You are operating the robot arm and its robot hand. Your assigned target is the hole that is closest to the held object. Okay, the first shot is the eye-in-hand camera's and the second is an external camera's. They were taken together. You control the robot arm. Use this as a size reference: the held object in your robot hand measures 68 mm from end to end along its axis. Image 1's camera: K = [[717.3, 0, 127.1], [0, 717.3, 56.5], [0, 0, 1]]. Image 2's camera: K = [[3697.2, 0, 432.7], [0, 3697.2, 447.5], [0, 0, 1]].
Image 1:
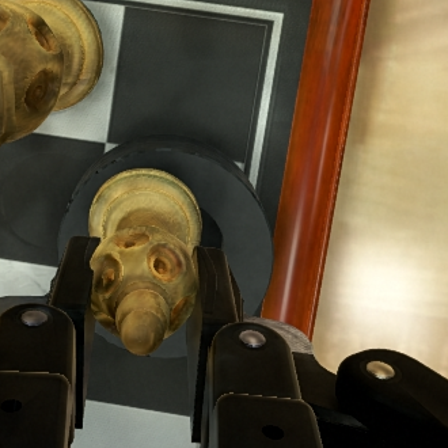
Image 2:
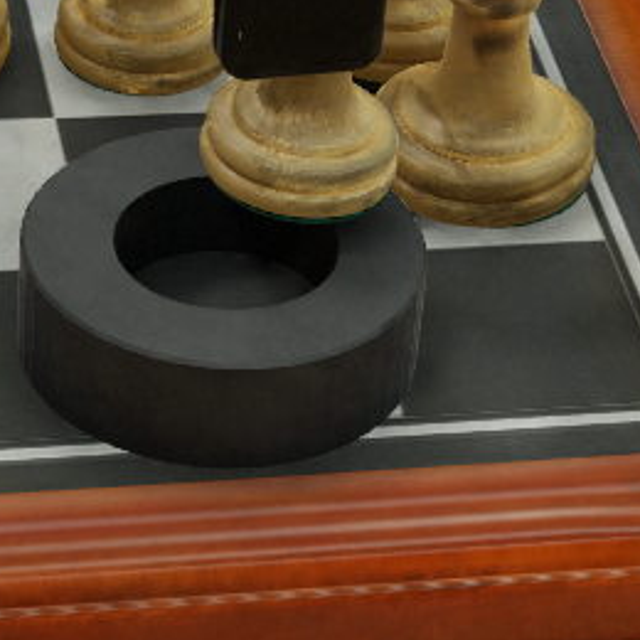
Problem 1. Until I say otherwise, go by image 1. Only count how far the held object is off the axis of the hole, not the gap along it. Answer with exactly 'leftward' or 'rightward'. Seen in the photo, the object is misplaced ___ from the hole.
leftward
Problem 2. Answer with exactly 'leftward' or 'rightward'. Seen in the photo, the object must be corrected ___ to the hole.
rightward
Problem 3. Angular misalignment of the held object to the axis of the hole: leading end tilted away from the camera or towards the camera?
Away
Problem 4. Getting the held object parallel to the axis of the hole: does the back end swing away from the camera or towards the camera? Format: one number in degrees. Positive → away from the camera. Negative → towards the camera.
2.7
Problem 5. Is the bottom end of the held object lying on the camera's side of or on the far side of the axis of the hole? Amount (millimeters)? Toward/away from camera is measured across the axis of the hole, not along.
Camera's side, 12 mm
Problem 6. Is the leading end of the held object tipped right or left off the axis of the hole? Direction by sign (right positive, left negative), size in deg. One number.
-1.0
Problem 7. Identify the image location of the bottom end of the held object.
[144, 221]
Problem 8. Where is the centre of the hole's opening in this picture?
[164, 255]
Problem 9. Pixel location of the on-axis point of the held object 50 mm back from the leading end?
[142, 297]
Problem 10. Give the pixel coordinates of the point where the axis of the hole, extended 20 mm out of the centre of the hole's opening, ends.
[164, 286]
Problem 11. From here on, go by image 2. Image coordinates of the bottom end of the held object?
[297, 164]
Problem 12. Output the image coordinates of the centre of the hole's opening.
[224, 240]
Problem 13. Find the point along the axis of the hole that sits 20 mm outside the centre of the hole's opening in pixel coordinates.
[233, 124]
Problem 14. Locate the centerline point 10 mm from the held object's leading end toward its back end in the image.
[305, 107]
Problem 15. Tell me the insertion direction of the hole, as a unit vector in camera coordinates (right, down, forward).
[-0.10, 0.77, 0.63]
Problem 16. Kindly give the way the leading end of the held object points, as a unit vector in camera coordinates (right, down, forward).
[-0.15, 0.77, 0.62]
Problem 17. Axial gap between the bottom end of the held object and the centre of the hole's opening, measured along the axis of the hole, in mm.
8 mm
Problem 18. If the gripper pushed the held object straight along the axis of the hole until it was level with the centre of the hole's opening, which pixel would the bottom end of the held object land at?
[293, 209]
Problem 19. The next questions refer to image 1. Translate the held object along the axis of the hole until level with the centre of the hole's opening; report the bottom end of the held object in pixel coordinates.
[145, 212]
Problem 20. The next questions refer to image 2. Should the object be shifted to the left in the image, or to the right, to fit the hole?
It should be shifted to the left.
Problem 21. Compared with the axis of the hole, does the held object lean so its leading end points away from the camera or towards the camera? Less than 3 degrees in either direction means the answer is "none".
none
